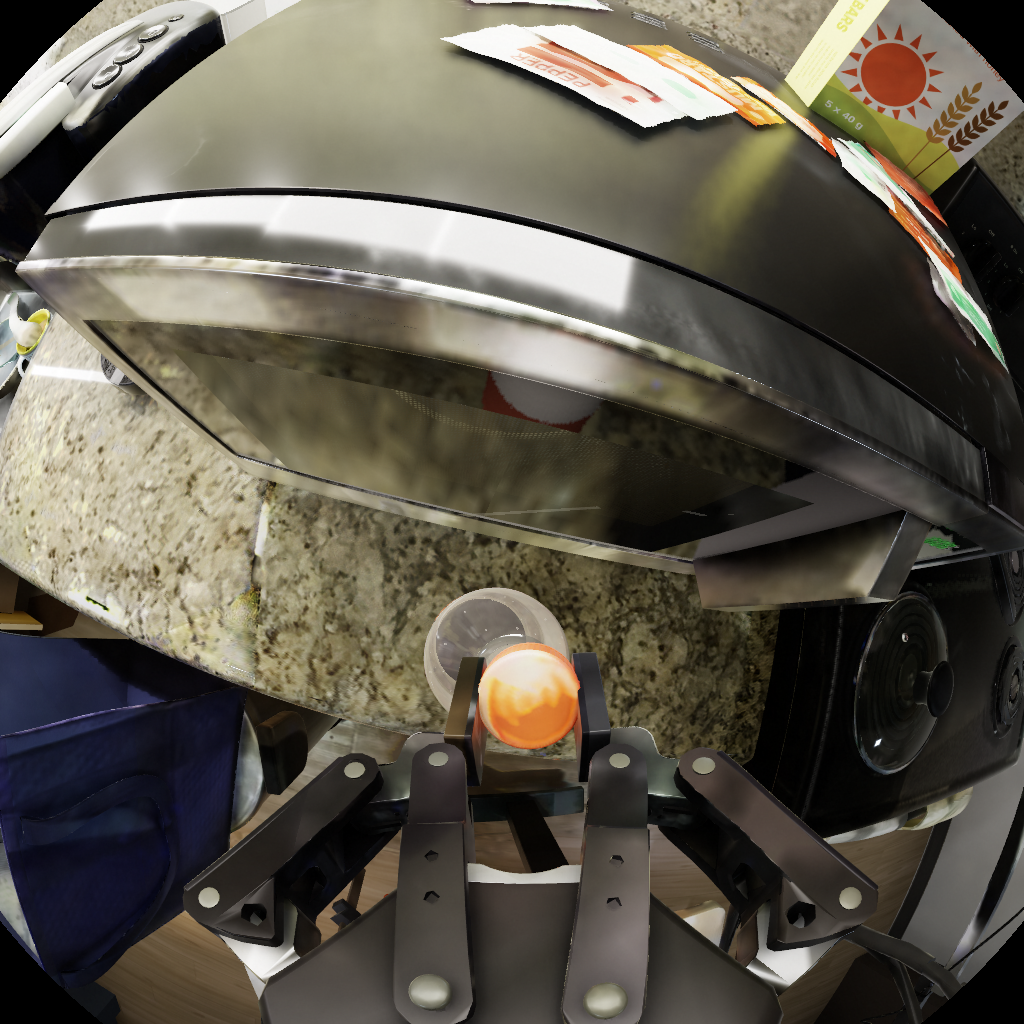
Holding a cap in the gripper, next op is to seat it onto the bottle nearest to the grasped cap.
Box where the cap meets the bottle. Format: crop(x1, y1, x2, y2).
crop(440, 580, 600, 740)
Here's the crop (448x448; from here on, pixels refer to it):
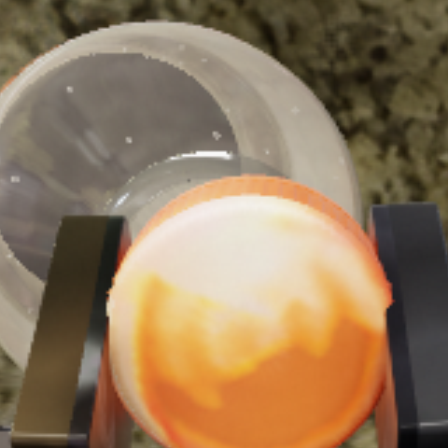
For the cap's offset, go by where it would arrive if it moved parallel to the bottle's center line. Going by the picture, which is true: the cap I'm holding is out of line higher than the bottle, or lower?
higher
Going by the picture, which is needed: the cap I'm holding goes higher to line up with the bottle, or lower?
lower
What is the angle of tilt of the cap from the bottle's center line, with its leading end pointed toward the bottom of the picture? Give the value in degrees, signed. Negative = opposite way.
-0.6
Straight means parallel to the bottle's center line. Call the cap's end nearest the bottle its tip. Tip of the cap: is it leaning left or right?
Right.
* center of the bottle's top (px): (211, 274)
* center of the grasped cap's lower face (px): (252, 306)
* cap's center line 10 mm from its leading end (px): (251, 325)
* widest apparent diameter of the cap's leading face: 270 px
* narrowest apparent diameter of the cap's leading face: 256 px
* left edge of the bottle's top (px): (83, 276)
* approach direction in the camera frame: [-0.15, 0.20, 0.97]
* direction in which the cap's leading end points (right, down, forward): [0.05, 0.20, 0.98]
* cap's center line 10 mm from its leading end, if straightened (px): (270, 324)
